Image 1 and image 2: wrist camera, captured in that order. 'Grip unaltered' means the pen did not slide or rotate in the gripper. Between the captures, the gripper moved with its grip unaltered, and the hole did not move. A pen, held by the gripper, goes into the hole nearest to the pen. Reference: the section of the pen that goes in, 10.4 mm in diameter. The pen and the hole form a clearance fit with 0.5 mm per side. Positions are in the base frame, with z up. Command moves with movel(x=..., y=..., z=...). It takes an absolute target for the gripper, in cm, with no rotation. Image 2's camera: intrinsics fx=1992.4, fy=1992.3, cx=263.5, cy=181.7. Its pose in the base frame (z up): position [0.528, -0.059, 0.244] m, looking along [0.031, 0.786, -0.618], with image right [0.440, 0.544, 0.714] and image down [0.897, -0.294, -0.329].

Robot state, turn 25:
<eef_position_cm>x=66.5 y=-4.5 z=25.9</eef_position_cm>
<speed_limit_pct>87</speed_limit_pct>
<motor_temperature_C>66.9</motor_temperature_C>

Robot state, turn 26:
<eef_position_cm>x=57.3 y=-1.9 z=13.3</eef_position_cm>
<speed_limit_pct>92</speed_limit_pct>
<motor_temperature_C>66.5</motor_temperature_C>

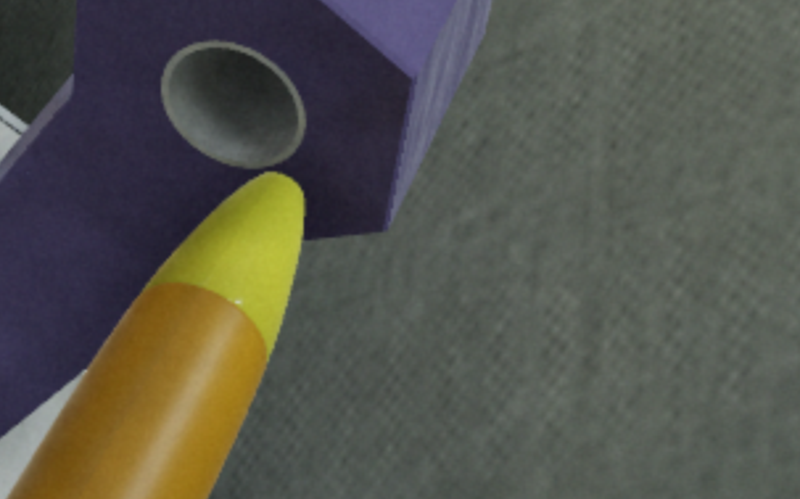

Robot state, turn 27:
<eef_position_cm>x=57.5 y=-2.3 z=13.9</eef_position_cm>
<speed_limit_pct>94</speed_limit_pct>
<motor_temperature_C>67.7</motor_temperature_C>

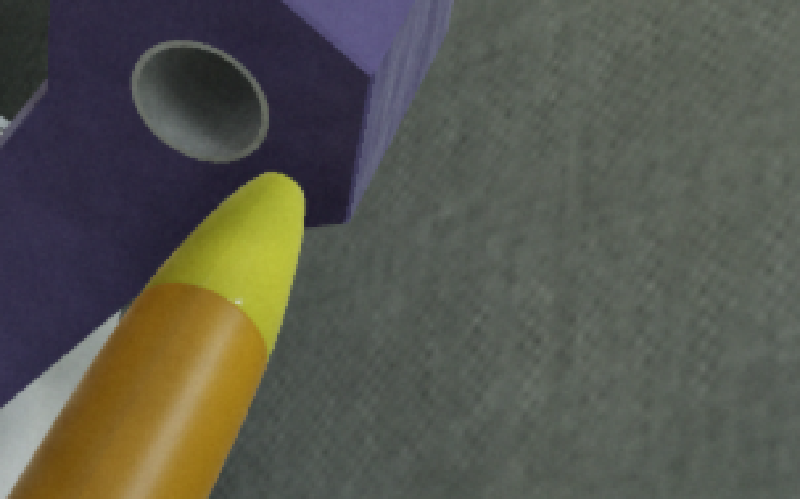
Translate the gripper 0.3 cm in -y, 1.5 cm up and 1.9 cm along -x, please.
movel(x=55.6, y=-2.6, z=15.4)
